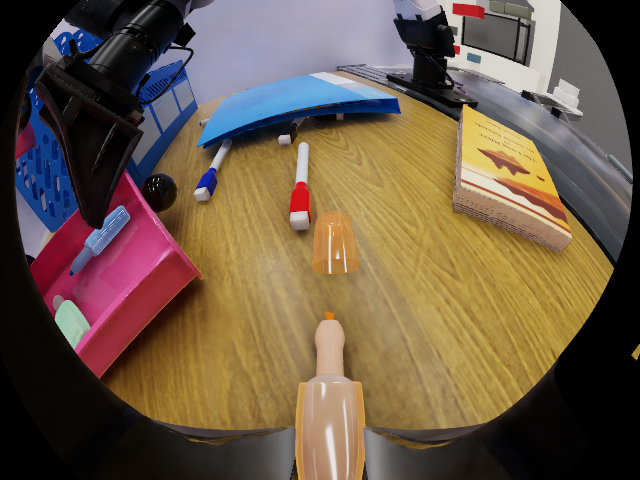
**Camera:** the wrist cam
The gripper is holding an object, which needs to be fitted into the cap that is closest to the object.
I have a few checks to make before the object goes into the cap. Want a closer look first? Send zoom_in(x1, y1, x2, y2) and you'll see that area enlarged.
zoom_in(220, 180, 440, 400)
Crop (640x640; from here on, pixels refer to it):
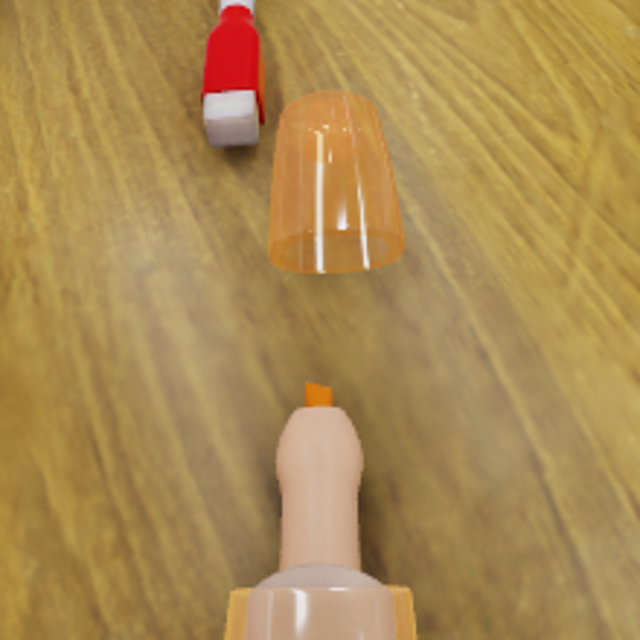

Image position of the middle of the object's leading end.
x=318, y=382

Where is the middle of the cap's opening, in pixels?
x=336, y=252

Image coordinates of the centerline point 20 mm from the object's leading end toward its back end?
x=319, y=504

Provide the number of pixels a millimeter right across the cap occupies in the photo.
5.5

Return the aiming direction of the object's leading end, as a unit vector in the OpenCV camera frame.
[0.01, -0.76, 0.66]

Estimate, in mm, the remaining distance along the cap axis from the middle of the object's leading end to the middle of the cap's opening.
26.3 mm

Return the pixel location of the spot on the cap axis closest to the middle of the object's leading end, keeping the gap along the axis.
x=344, y=387

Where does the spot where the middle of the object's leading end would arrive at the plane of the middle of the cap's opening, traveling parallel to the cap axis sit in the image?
x=313, y=245

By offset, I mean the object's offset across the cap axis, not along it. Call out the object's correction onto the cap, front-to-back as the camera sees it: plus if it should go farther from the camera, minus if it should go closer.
+2.7 mm

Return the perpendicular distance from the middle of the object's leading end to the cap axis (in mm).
5.0 mm
